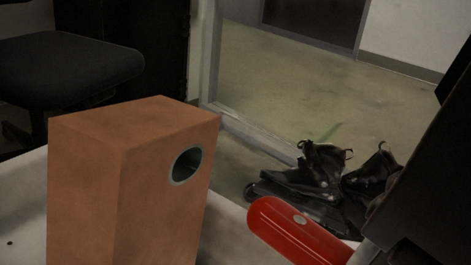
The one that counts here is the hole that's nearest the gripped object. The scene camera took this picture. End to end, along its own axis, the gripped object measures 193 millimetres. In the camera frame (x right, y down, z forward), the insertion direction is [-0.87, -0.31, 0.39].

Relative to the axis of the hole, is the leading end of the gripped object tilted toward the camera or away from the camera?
away
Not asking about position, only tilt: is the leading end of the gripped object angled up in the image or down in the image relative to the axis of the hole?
up
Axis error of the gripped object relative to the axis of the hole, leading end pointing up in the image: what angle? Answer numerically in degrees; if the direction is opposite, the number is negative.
11
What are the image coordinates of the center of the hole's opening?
(187, 164)
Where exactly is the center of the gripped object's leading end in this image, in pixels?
(252, 205)
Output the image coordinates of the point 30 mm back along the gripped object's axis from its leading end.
(329, 260)
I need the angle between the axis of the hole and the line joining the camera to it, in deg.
62°
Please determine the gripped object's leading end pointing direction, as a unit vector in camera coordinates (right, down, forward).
[-0.75, -0.47, 0.46]
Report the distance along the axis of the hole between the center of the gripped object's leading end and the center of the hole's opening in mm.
29.3 mm
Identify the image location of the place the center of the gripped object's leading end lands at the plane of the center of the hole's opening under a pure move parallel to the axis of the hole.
(182, 174)
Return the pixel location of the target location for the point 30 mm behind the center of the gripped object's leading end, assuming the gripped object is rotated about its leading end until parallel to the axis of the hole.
(338, 242)
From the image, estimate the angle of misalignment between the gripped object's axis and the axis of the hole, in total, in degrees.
12°
